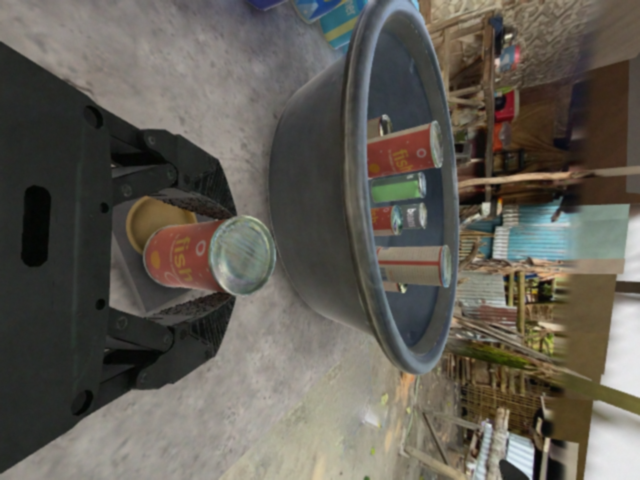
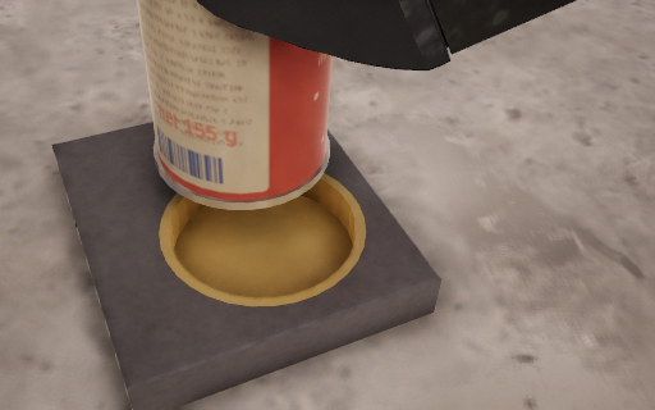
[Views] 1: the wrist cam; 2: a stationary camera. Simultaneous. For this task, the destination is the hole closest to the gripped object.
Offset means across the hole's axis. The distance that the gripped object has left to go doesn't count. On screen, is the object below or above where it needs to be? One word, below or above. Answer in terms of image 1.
below
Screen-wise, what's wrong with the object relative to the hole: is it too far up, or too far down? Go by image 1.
It's too far down on the screen.
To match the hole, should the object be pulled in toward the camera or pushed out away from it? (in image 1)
Pulled in
